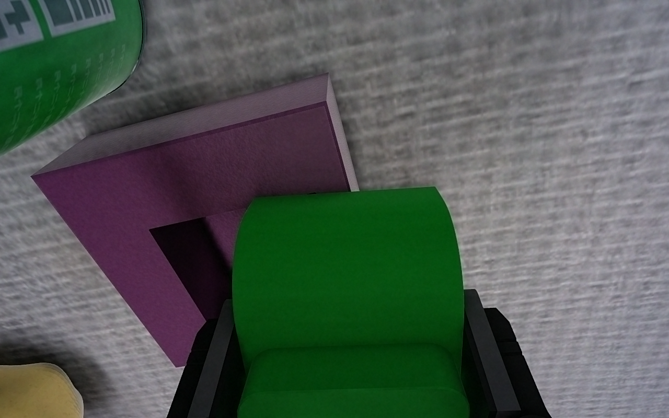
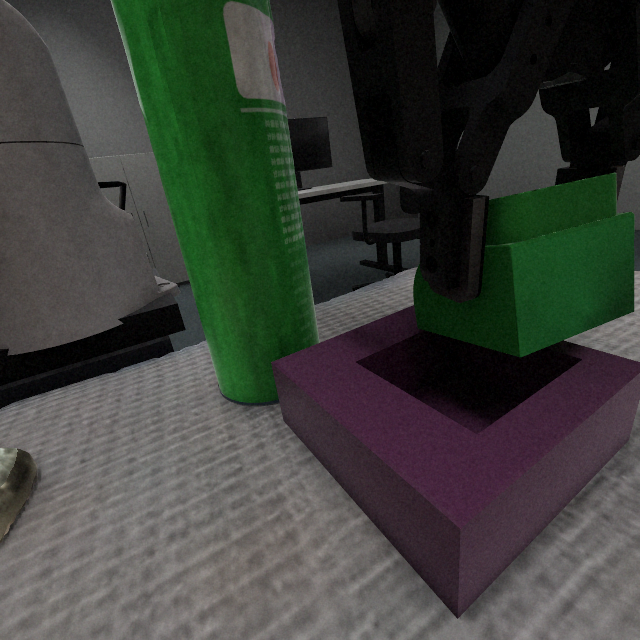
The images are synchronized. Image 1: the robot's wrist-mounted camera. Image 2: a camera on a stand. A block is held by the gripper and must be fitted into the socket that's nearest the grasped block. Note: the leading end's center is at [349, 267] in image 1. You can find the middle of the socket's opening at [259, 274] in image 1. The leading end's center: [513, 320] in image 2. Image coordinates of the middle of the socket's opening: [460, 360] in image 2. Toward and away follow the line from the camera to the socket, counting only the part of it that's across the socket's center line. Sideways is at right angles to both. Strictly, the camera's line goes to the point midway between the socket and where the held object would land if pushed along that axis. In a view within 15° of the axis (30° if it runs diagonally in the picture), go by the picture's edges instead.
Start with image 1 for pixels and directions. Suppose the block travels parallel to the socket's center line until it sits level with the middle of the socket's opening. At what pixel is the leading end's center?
[348, 257]
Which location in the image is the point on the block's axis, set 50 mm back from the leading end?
[349, 375]
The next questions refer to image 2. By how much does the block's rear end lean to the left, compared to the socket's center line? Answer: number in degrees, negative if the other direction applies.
+7.8
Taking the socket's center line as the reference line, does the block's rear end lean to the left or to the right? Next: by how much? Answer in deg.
left, 7.8 deg
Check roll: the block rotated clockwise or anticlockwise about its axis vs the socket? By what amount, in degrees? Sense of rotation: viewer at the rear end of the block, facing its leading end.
clockwise, 9.9 deg
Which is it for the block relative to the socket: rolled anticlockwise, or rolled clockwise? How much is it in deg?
clockwise, 9.9 deg
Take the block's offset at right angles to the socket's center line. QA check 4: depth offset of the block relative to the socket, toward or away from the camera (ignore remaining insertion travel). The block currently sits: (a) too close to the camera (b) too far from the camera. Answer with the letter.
b
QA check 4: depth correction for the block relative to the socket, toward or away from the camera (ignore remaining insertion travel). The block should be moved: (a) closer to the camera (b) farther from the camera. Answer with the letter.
a
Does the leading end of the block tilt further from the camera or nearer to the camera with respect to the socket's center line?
nearer
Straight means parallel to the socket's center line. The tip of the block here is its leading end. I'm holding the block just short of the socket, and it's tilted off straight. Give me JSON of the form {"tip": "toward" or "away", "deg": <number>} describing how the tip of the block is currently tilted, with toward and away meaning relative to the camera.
{"tip": "toward", "deg": 6.3}
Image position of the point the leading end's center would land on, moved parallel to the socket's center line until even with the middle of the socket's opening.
[512, 332]
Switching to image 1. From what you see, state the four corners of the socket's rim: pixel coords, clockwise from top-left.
[148, 229], [315, 192], [355, 313], [216, 337]
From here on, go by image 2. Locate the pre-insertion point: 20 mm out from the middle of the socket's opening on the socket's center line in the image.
[461, 315]
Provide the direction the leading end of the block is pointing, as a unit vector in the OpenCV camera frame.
[0.21, 0.95, 0.23]
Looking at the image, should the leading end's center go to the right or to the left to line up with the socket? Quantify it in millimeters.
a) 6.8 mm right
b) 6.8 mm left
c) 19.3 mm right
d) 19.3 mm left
d
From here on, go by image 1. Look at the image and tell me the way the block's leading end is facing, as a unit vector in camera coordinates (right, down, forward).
[0.03, -0.39, 0.92]
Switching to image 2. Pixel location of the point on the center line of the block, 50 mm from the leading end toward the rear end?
[503, 205]
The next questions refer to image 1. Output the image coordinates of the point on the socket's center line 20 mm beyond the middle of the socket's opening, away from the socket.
[249, 314]
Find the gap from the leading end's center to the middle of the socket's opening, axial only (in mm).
5.8 mm
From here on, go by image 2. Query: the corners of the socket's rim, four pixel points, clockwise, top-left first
[355, 362], [451, 318], [582, 359], [477, 434]
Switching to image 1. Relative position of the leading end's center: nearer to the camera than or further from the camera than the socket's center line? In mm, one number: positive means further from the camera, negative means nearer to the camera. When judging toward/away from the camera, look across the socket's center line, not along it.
-13.0
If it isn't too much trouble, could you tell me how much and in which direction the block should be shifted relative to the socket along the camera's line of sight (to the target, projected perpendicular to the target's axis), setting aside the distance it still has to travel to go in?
13.0 mm away from the camera
